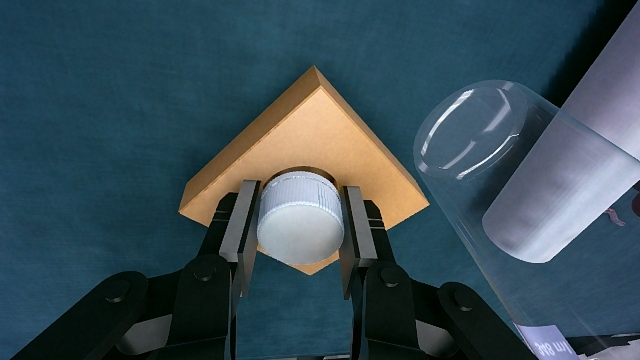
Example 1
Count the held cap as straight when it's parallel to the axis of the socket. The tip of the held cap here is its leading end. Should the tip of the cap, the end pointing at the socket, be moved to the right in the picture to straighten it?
No
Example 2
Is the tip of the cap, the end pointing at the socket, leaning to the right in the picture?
Yes
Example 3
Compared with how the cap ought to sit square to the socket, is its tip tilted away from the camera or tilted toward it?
Away from the camera
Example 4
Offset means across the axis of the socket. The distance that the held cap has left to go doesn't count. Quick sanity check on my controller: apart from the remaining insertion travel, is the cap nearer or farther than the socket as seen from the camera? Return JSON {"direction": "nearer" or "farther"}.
{"direction": "nearer"}
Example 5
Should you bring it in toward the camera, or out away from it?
Out away from it
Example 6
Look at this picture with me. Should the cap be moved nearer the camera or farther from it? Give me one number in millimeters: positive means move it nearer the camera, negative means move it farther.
-2.3 mm
